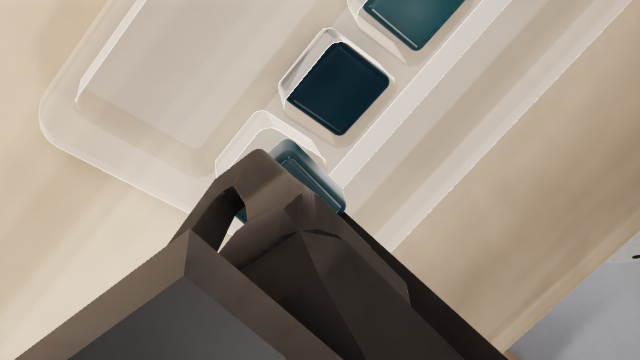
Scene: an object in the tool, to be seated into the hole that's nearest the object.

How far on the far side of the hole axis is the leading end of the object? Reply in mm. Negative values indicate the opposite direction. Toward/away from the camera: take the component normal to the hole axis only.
-6.9

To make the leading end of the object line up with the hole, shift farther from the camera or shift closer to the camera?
Farther

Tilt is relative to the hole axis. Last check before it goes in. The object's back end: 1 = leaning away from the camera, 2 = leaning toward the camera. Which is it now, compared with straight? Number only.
2

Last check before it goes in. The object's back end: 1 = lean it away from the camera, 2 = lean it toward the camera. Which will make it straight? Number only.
1

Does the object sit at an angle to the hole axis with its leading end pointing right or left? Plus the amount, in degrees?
Right, 8°

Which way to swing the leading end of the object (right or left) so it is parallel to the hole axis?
Left

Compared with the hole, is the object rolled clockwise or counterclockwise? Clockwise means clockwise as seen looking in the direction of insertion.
Clockwise

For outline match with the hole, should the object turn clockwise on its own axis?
No
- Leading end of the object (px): [285, 188]
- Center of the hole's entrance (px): [272, 177]
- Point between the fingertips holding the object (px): [277, 193]
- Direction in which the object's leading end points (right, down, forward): [-0.07, -0.45, 0.89]
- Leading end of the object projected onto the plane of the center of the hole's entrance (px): [272, 153]
